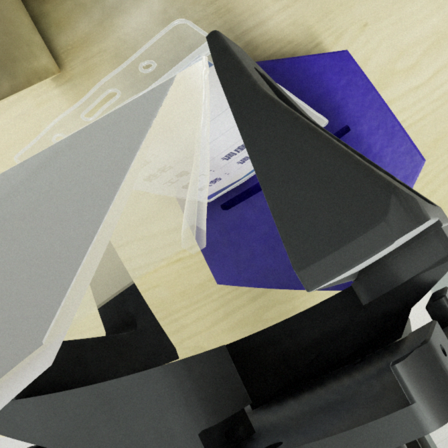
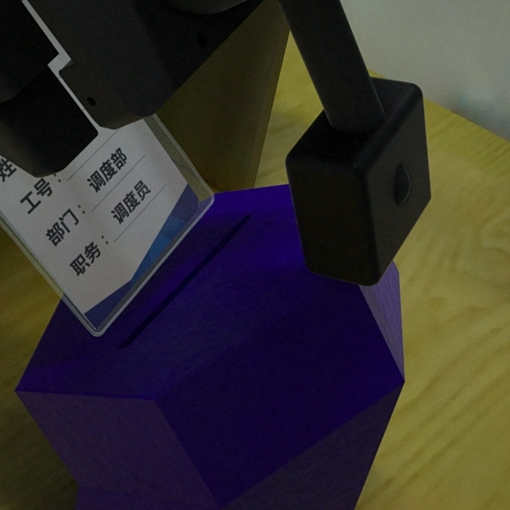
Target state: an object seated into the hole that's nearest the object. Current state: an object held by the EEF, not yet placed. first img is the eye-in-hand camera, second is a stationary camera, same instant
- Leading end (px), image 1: [267, 165]
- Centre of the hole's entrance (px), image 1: [284, 171]
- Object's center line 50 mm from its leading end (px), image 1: [214, 147]
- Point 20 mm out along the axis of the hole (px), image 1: [272, 168]
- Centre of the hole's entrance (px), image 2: [190, 277]
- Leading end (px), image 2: [161, 266]
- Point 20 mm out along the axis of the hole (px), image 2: [163, 230]
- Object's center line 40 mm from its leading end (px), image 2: [91, 175]
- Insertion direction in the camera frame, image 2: [0.43, 0.81, 0.40]
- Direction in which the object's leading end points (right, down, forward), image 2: [0.54, 0.76, 0.36]
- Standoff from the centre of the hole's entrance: 8.2 mm
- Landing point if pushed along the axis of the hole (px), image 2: [171, 285]
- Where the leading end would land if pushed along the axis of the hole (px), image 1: [272, 166]
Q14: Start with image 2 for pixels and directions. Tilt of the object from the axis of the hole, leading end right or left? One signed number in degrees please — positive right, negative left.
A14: +7.2
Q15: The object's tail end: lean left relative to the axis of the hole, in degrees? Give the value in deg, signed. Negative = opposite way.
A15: +7.2
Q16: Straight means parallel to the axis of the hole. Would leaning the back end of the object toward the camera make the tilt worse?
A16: No
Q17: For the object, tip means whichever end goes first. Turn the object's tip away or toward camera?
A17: away
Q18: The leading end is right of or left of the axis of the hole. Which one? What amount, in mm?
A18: Left, 6.9 mm
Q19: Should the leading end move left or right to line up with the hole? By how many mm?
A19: Right, 6.9 mm
